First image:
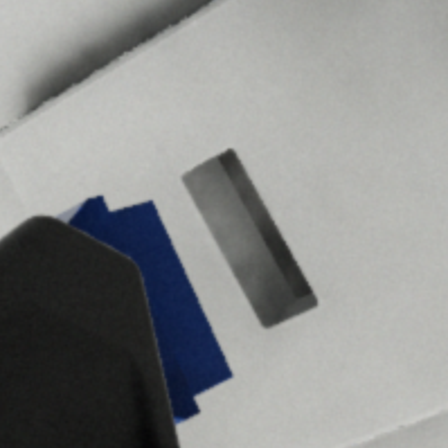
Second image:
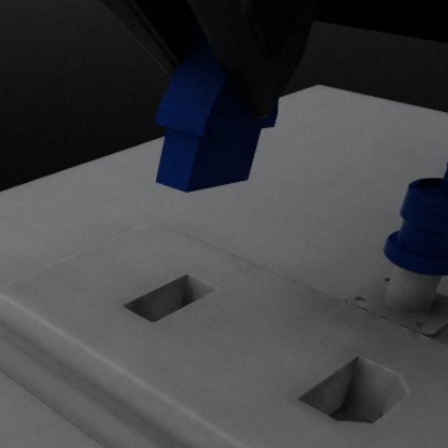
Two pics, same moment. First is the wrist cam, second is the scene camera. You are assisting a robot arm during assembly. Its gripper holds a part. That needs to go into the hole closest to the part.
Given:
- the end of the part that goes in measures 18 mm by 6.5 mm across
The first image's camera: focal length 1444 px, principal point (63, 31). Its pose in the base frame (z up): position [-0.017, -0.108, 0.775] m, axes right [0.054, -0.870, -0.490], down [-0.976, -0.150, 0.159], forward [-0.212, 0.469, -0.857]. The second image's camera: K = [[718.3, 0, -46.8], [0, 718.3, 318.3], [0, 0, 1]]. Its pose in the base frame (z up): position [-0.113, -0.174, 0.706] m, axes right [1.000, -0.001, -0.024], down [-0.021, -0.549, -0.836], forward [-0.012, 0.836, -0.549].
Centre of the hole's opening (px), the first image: (248, 238)
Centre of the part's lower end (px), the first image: (166, 299)
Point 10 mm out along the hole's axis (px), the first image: (211, 265)
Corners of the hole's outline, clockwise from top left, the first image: (178, 174), (231, 146), (320, 304), (264, 330)
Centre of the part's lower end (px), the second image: (202, 181)
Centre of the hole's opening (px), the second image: (171, 296)
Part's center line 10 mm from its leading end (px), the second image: (216, 123)
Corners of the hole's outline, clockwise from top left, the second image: (122, 305), (187, 273), (218, 288), (153, 322)
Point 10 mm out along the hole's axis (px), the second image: (178, 251)
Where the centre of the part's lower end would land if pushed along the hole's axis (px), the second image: (181, 300)
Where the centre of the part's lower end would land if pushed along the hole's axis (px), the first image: (262, 228)
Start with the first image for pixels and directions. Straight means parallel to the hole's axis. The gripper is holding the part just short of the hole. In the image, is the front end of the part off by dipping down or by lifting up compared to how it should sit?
down
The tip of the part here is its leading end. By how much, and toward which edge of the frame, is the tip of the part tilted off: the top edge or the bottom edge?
6° toward the bottom edge
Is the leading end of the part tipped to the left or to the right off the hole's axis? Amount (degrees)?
Right, 6°
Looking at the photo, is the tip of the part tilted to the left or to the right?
To the right.
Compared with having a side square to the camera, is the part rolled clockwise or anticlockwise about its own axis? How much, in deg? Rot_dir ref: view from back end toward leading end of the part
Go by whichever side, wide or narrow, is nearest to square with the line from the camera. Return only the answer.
Anticlockwise, 4°
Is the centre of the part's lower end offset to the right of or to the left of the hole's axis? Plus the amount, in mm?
Right, 2 mm
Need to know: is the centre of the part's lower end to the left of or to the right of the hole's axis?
Right
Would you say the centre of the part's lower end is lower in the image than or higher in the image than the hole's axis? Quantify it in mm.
Higher, 1 mm
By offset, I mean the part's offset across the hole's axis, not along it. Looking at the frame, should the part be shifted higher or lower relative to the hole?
Lower
